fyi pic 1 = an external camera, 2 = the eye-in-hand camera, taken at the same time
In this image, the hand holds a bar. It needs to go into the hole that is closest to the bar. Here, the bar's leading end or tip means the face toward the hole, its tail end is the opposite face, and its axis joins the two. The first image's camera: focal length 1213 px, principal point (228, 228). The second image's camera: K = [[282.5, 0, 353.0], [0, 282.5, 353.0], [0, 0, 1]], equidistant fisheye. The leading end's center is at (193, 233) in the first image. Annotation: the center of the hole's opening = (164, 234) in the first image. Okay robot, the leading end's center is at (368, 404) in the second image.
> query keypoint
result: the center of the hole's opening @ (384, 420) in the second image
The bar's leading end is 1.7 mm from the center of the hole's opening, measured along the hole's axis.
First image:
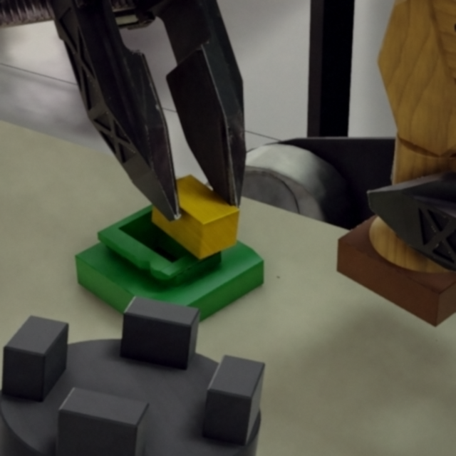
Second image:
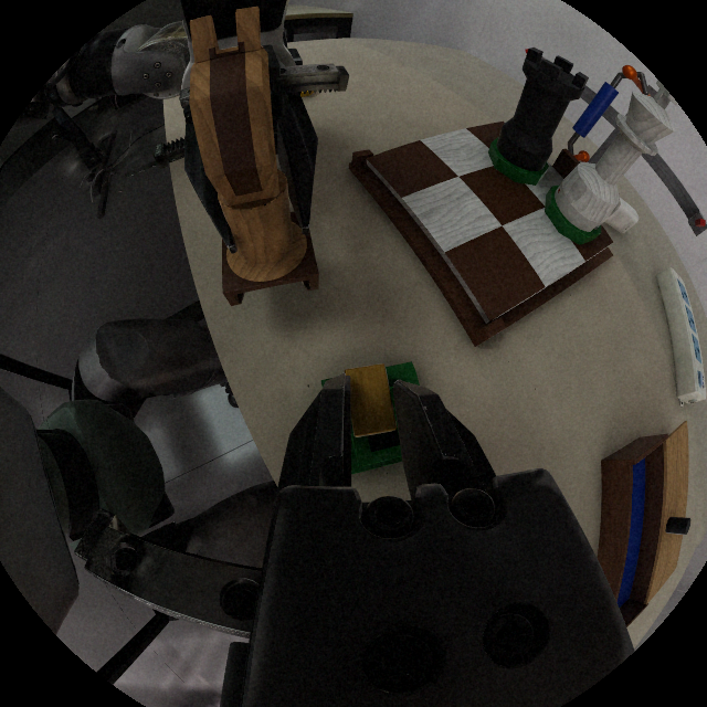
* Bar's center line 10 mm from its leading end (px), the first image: (195, 208)
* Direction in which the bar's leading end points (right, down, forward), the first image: [-0.09, 0.82, 0.56]
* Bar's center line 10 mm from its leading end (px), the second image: (369, 400)
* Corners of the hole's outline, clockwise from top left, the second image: (357, 393), (396, 385), (411, 446), (371, 456)
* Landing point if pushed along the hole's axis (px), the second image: (367, 404)
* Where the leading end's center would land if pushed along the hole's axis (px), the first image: (193, 237)
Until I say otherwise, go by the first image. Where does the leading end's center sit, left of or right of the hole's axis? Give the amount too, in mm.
9.6 mm right
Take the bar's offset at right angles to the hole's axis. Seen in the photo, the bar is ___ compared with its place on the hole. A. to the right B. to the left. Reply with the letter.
A
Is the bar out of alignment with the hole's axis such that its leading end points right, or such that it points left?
Left
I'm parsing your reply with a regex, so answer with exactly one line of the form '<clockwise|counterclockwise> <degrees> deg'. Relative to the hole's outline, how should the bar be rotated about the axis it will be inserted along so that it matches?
counterclockwise 4 deg
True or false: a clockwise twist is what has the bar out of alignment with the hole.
True
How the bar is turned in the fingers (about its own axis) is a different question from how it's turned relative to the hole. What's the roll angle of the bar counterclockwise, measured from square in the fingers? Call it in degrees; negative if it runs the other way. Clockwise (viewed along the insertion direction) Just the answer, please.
9
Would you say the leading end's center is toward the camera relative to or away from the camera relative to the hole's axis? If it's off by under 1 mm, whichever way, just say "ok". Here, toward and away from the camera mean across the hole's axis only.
Toward
